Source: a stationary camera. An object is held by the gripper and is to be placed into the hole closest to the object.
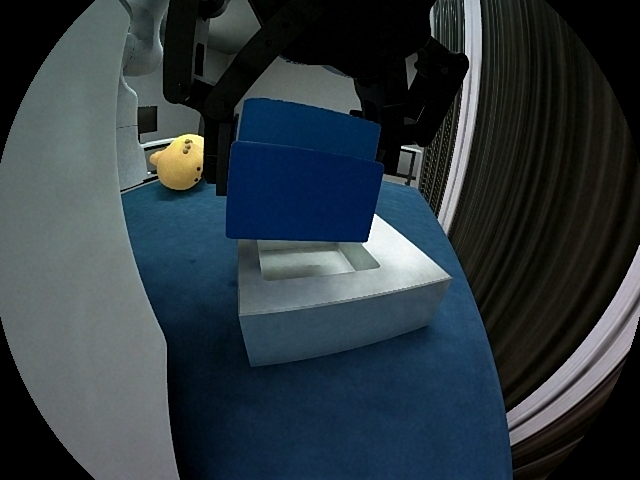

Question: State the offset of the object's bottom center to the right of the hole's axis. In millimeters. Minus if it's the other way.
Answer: -13.7

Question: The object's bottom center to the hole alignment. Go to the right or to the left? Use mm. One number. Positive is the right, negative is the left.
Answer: 13.7

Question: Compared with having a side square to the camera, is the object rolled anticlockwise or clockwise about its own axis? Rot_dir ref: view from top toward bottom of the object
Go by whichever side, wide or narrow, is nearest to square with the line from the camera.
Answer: Anticlockwise

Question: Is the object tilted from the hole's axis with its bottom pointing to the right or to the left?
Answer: Left

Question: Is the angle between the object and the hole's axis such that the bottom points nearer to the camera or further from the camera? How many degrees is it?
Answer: 6 degrees nearer

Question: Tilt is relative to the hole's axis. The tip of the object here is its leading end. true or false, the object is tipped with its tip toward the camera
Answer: true

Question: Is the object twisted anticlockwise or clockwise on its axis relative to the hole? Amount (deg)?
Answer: 0 degrees

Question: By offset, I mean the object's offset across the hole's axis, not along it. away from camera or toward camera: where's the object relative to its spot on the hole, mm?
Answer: toward camera, 11.7 mm

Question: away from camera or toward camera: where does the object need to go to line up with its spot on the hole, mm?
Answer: away from camera, 11.7 mm

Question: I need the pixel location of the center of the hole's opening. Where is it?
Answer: (310, 243)

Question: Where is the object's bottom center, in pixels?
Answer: (289, 217)

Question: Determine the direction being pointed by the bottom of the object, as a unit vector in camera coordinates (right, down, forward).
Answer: [-0.16, 0.92, 0.36]

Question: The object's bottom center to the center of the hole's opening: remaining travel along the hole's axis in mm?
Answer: 21.7 mm

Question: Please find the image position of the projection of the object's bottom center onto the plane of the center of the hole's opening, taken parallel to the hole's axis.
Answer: (288, 251)

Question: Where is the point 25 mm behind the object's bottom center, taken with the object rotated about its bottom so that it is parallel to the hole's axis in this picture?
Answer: (291, 172)

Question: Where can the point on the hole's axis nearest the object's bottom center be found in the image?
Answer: (313, 211)
